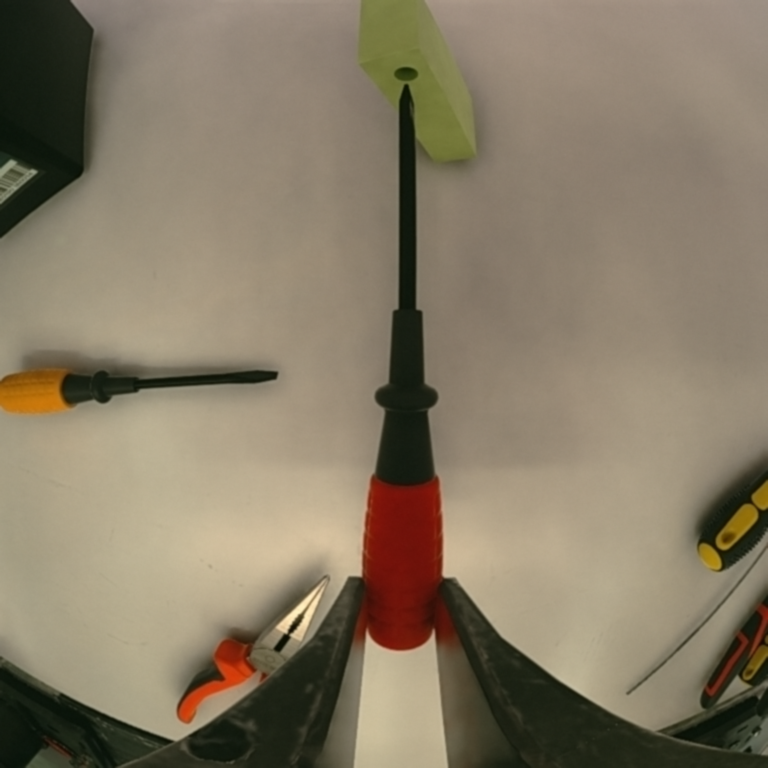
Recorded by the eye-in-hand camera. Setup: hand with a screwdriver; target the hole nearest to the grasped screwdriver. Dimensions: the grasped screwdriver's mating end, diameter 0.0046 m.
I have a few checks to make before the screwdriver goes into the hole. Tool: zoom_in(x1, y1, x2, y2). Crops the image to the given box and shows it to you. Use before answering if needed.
zoom_in(310, 30, 440, 160)
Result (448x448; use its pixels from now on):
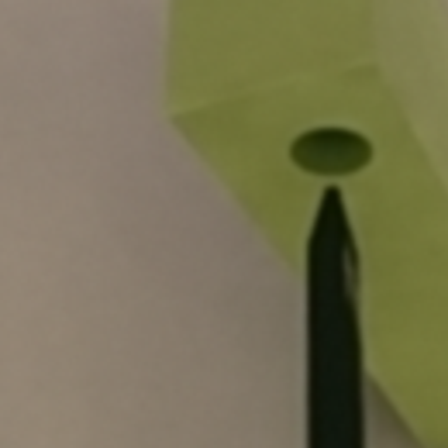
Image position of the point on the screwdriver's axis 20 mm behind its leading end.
(335, 388)
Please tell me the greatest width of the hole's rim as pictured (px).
84 px
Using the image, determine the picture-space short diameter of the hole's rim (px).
49 px
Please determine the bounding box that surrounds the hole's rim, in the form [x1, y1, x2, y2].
[289, 127, 373, 176]
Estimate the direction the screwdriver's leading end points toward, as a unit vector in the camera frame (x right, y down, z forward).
[0.01, -0.99, -0.12]
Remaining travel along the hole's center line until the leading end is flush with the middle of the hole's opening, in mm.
6 mm
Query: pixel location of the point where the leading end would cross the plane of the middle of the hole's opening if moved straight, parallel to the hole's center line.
(331, 139)
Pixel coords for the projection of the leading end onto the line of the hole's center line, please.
(332, 202)
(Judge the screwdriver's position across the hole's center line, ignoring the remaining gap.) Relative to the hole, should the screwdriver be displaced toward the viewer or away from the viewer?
Away from the viewer
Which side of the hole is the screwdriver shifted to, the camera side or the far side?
The camera side, 2 mm.
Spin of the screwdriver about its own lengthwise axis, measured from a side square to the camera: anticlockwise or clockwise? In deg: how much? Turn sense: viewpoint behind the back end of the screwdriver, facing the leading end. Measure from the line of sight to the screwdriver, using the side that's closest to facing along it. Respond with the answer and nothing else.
Anticlockwise, 20°
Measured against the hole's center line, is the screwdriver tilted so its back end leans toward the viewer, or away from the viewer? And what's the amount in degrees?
Away, 3°
